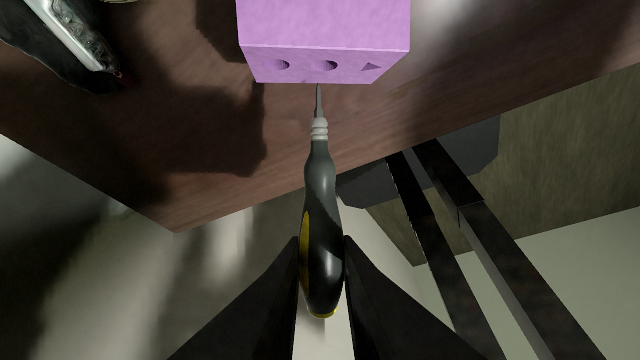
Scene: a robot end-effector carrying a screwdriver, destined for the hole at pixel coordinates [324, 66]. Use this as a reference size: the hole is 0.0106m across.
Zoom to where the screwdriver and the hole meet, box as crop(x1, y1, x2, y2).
crop(250, 50, 370, 170)
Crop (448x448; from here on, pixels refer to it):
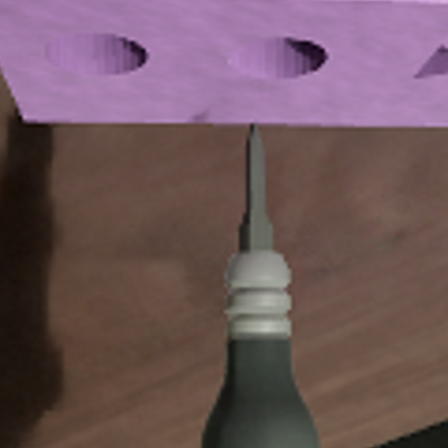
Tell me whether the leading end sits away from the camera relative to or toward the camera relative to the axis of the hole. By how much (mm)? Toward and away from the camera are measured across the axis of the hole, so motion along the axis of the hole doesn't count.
Away, 7 mm
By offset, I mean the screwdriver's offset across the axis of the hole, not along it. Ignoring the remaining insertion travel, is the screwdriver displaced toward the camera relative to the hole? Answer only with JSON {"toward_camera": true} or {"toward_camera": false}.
{"toward_camera": false}
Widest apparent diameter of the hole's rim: 99 px
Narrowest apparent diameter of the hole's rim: 40 px
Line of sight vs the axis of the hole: 69°
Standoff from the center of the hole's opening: 4 mm
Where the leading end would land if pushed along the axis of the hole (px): [252, 85]
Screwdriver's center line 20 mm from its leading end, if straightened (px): [259, 298]
